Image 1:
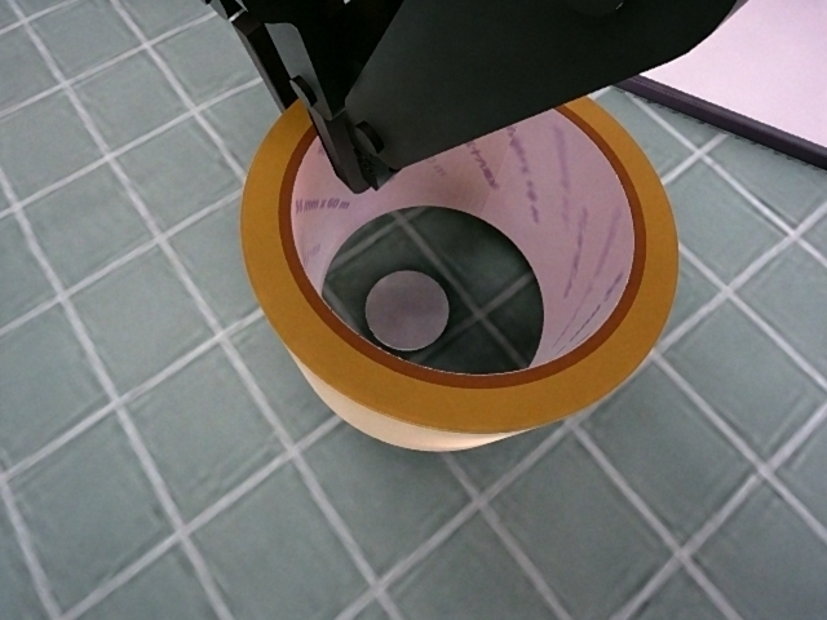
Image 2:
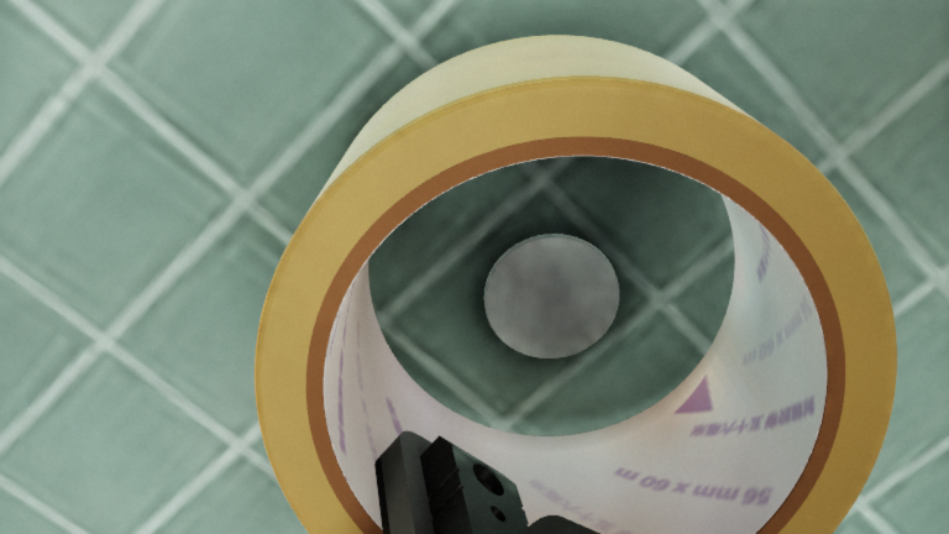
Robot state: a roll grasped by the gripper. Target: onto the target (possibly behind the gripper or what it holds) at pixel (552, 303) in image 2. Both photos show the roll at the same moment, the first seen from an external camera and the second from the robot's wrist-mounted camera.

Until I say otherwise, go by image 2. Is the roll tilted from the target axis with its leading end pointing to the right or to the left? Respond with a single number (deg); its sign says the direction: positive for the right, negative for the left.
1
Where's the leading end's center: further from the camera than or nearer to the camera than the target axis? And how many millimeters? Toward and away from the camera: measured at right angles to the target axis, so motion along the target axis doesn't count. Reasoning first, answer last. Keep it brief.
Image 2: leading end at (550, 274), target at (552, 303)
Image 1: leading end at (434, 301), target at (407, 306)
Let g be the gap along the axis, d the offset away from image 2's camera, and s the offset to the right in image 2
s ≈ 0.9 mm
In image 2 it looks -5.8 mm out along the axis: 0.45 g + 0.89 d = -5.8
In image 1 it looks 8.9 mm across the axis (right is positive): -0.99 d + 0.11 s = 8.9
Solving: g = 4.7 mm, d = -8.9 mm
Answer: 8.9 mm nearer
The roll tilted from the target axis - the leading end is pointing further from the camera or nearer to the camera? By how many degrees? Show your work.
If it were straight, the roll would be seen about 25° from end-on
It's seen about 20° from end-on
Its rear end leans 25 - 20 = 5° nearer to the camera, so its leading end points further from the camera
Answer: 5° further
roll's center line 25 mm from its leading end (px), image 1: (446, 266)
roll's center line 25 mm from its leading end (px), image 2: (559, 323)
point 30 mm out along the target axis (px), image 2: (569, 376)
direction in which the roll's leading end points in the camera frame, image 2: [0.01, -0.34, 0.94]
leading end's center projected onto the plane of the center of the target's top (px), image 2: (548, 265)
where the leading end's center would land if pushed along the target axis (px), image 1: (433, 306)
